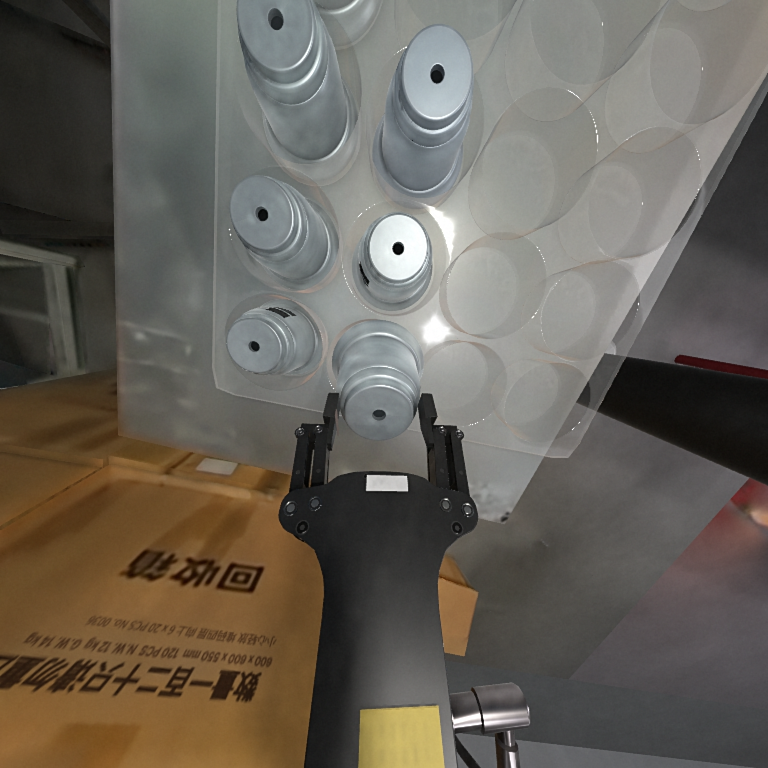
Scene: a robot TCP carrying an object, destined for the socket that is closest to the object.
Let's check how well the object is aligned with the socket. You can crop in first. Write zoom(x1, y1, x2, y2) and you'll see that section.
zoom(280, 270, 470, 460)
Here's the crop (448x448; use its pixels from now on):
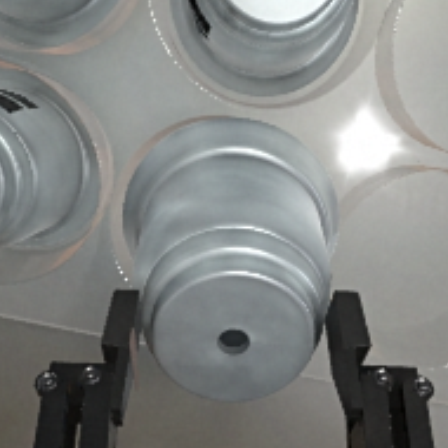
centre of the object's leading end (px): (231, 224)
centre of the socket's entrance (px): (217, 227)
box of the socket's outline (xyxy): [108, 114, 324, 327]
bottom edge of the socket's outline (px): (219, 328)
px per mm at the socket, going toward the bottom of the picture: 2.1
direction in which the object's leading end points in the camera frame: [-0.03, -0.50, 0.87]
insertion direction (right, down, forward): [-0.02, -0.29, 0.96]
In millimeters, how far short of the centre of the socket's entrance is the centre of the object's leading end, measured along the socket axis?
Hard to tell from nearly end-on: probably 0 to 25 mm. A side view would help.
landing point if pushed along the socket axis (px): (231, 216)
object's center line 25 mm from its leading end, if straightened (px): (231, 238)
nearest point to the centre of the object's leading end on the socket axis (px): (216, 236)
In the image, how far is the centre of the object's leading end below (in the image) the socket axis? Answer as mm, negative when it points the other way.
-5.3
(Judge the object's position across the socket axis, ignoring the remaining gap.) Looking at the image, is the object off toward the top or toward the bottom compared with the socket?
It's off toward the top of the image.
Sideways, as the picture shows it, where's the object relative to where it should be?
Too far right
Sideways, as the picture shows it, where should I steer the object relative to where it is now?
Further left
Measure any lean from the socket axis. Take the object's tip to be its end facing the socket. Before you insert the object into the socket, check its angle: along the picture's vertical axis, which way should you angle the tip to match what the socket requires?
Down
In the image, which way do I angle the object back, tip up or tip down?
Tip down
